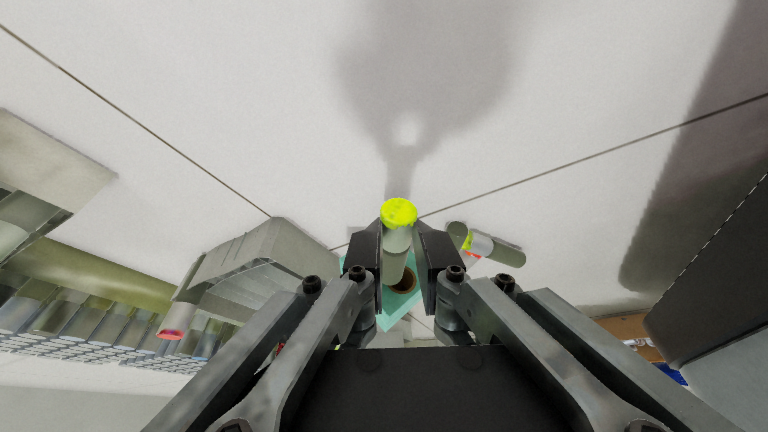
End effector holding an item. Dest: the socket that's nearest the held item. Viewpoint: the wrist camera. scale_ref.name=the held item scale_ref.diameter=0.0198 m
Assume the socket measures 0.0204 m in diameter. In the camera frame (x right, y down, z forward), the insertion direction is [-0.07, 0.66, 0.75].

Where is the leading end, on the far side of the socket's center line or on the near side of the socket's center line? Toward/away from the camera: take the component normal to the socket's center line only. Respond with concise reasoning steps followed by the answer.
Leading end at [389, 273], socket at [401, 278]
Gap along the axis ≈ 10.2 mm
Pushed straight in, it lands at [388, 280]
Its miss has a component of 4.3 px to the near side
Scale that way ≈ 1.14 px/mm
Offset = 4.3 / 1.14 = 3.8 mm
=> near side
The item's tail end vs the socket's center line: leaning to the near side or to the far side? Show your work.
If it were straight, the item would be seen about 28° from end-on
It's seen about 24° from end-on
Its tail end leans 28 - 24 = 4° to the near side, so its leading end points to the far side
=> near side
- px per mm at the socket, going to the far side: 1.1
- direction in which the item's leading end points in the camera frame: [-0.04, 0.61, 0.79]
